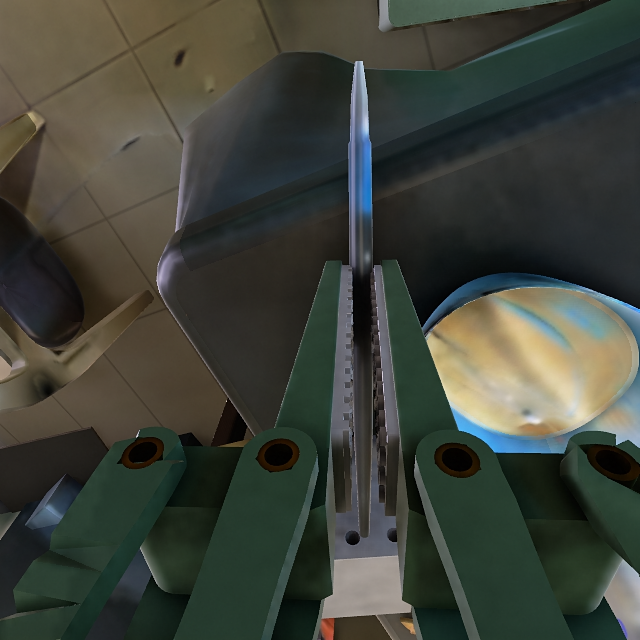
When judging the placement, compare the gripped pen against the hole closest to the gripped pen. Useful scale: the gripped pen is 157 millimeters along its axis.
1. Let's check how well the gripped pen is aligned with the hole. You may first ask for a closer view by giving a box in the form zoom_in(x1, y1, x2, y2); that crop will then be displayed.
zoom_in(310, 480, 420, 590)
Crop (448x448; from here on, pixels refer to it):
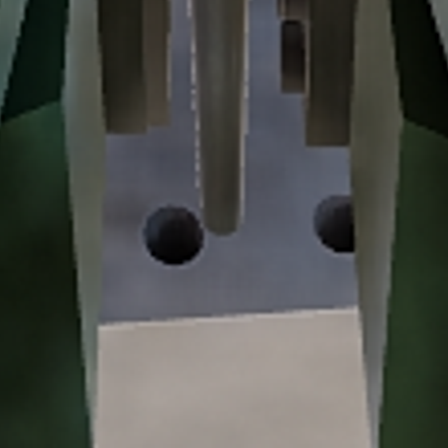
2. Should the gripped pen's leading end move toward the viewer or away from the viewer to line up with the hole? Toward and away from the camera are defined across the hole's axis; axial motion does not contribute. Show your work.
Leading end at (221, 225), hole at (173, 235)
Gap along the axis ≈ 5.6 mm
Pushed straight in, it lands at (220, 260)
Its miss has a component of 22.1 px toward the viewer
Scale that way ≈ 10.02 px/mm
Offset = 22.1 / 10.02 = 2.2 mm
Answer: Away
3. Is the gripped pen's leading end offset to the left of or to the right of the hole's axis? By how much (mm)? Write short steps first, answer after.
Leading end at (221, 225), hole at (173, 235)
Gap along the axis ≈ 5.6 mm
Pushed straight in, it lands at (220, 260)
Its miss has a component of 47.3 px to the right
Scale that way ≈ 10.54 px/mm
Offset = 47.3 / 10.54 = 4.5 mm
Answer: Right, 4.5 mm
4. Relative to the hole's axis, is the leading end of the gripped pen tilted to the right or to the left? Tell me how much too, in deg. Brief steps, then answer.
Leading end at (221, 225)
20 mm back along its center line: (219, 56)
If it were straight, that would be at (225, 91)
The difference has a component of 5.7 px to the left
At about 11.42 px/mm, that's 5.7 / 11.42 = 0.5 mm
Its back end leans asin(0.5 / 20) = 1° that way, so its leading end points to the right
Answer: Right, 1 degree
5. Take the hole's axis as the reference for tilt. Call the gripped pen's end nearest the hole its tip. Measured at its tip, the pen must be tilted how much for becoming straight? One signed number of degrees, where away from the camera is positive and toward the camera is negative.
+11°
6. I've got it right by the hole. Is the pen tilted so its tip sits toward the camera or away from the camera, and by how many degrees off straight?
Tip toward the camera, 11°
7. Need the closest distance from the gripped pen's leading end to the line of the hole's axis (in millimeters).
5.0 mm
